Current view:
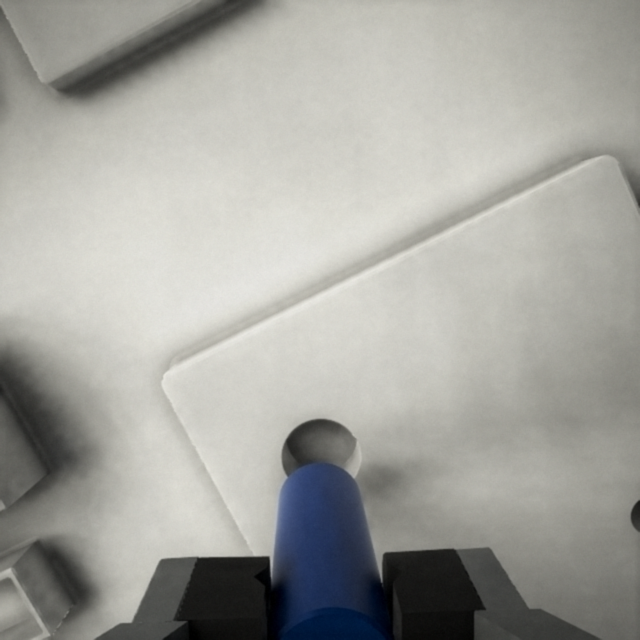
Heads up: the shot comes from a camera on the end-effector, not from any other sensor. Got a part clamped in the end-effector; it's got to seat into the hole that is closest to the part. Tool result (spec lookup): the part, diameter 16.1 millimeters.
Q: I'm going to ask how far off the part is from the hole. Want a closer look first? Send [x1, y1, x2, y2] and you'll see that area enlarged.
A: [130, 310, 460, 640]
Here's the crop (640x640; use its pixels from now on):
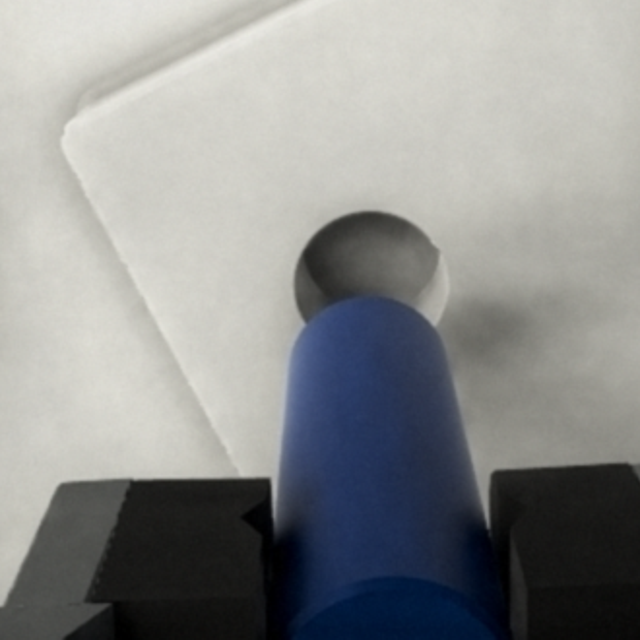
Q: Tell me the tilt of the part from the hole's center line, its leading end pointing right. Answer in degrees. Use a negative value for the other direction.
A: -2
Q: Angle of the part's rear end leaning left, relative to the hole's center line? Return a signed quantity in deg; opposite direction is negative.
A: -2
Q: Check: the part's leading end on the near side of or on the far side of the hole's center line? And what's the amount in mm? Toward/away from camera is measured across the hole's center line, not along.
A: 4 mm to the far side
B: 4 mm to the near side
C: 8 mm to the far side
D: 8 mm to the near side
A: A
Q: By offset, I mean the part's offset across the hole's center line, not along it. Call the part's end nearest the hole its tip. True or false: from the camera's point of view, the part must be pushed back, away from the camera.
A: False
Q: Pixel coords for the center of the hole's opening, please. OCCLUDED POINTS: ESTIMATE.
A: [370, 285]
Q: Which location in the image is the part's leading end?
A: [368, 372]
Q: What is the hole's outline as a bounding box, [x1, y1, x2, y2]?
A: [295, 212, 446, 357]
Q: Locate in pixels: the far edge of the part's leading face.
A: [367, 448]
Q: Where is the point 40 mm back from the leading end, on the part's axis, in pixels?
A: [385, 615]
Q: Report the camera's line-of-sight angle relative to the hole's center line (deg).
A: 20 degrees
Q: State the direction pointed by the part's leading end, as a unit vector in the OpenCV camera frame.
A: [-0.03, -0.12, 0.99]
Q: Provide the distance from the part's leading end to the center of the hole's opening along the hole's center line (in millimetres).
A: 14 mm
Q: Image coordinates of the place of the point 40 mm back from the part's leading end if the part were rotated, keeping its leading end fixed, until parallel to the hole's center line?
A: [363, 623]
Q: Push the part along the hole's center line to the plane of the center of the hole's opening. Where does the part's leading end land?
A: [369, 319]
